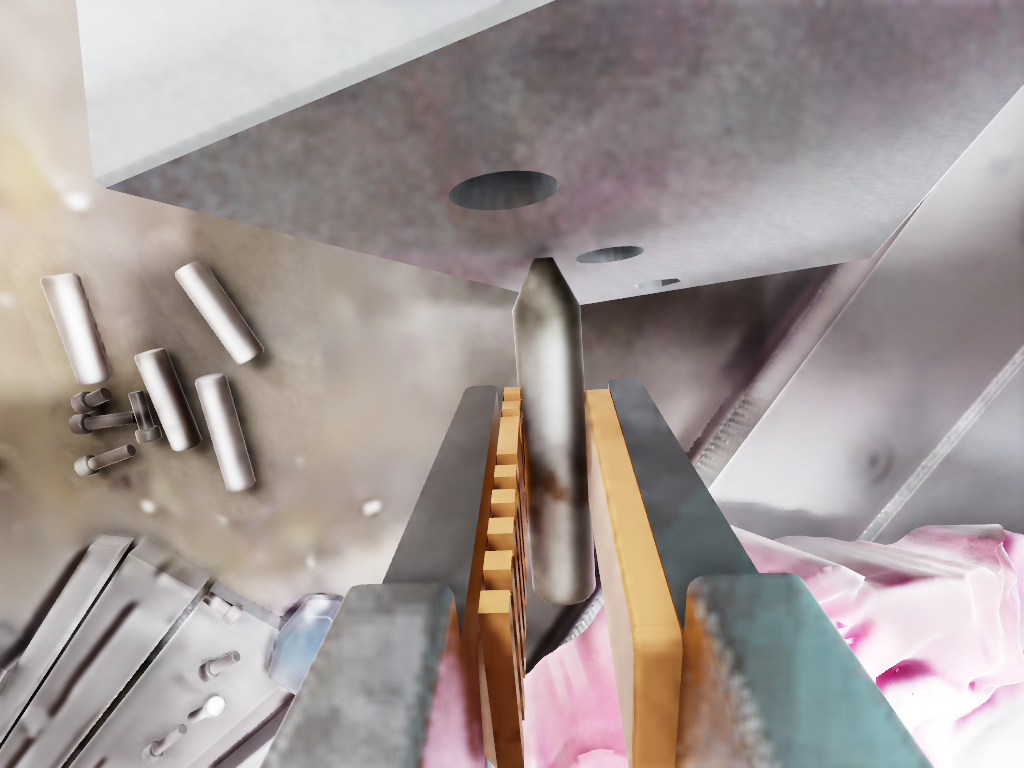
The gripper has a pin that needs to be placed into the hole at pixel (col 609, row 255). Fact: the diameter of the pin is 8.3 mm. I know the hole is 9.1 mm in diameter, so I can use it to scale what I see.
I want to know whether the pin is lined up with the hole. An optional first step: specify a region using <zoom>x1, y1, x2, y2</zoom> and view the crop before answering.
<zoom>360, 190, 770, 600</zoom>
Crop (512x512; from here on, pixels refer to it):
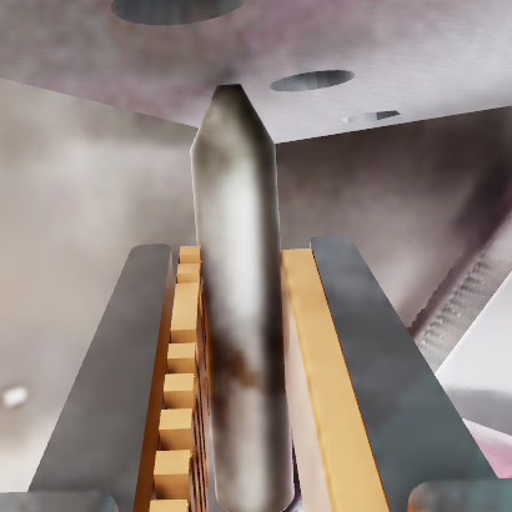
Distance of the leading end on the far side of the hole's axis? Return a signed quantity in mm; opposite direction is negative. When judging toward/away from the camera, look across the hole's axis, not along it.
-7.7
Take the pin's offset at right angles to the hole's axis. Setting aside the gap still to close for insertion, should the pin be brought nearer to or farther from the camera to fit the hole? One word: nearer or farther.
farther
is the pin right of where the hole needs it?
no
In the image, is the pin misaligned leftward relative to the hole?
Yes
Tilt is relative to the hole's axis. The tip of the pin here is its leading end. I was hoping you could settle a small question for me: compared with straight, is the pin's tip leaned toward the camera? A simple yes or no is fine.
Yes
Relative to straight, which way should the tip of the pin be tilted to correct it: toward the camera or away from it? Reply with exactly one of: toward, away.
away
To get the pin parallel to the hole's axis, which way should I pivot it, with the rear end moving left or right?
right
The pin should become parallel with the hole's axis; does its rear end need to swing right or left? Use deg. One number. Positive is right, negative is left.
2.7
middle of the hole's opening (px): (311, 81)
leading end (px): (228, 85)
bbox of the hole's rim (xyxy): [268, 70, 355, 91]
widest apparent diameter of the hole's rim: 88 px
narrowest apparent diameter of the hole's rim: 18 px
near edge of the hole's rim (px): (313, 71)
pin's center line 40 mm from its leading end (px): (253, 467)
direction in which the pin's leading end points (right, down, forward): [-0.07, -0.98, -0.16]
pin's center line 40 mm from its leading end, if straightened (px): (269, 493)
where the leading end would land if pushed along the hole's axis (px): (227, 75)
